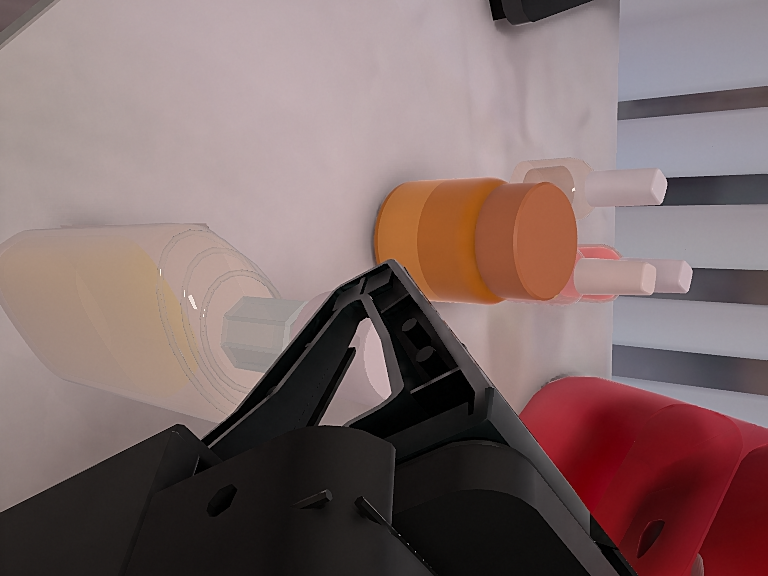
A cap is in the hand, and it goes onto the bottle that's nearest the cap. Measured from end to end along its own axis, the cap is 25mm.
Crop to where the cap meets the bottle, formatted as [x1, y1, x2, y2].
[250, 220, 450, 420]
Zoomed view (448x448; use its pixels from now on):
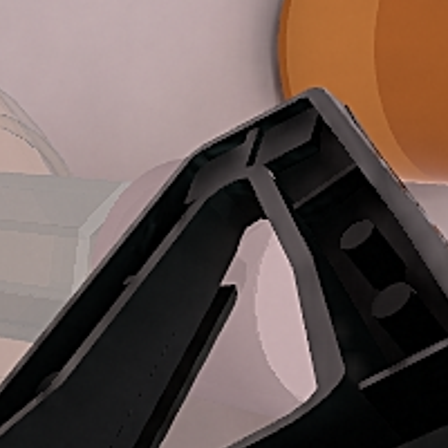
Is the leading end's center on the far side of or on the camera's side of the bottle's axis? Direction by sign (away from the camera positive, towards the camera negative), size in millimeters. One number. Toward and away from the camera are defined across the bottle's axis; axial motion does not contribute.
2
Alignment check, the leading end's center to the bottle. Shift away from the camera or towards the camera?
towards
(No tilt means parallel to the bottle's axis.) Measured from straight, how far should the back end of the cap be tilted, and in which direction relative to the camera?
10°, away from the camera
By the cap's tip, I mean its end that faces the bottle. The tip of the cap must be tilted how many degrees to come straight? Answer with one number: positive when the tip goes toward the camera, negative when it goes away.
+10°
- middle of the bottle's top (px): (139, 270)
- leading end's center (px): (191, 274)
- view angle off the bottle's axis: 43 degrees
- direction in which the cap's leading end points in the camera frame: [-0.61, -0.02, 0.80]
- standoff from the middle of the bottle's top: 4 mm
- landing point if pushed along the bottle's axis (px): (159, 270)
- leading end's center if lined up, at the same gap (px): (171, 274)
